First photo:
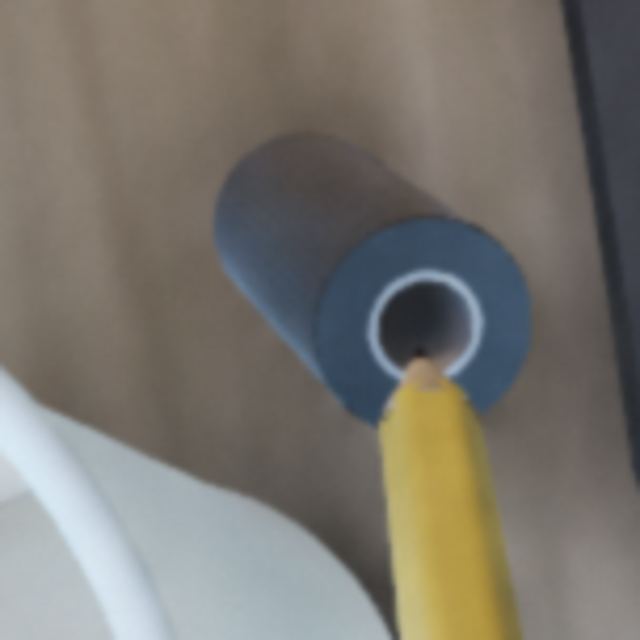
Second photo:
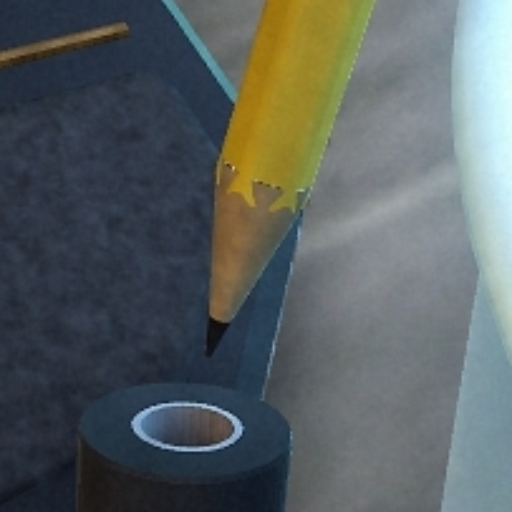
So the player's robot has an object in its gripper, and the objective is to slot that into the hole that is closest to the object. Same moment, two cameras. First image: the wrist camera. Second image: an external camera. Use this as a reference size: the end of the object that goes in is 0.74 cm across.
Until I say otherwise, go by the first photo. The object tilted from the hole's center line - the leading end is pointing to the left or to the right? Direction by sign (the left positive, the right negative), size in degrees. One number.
-11
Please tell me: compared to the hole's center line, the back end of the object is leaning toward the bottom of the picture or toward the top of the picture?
Down
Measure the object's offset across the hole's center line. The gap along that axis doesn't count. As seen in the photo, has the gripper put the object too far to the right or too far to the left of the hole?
It has put it too far to the left.
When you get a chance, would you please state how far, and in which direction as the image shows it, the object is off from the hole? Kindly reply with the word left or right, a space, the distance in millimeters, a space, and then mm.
left 2.5 mm
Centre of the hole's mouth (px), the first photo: [425, 327]
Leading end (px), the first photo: [419, 351]
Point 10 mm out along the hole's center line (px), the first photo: [456, 354]
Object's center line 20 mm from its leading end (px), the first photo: [433, 446]
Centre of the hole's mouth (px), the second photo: [188, 425]
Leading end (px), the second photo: [208, 355]
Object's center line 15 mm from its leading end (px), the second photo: [258, 197]
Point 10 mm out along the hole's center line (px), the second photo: [194, 322]
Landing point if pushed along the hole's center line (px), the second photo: [202, 437]
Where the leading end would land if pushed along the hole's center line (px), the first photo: [396, 330]
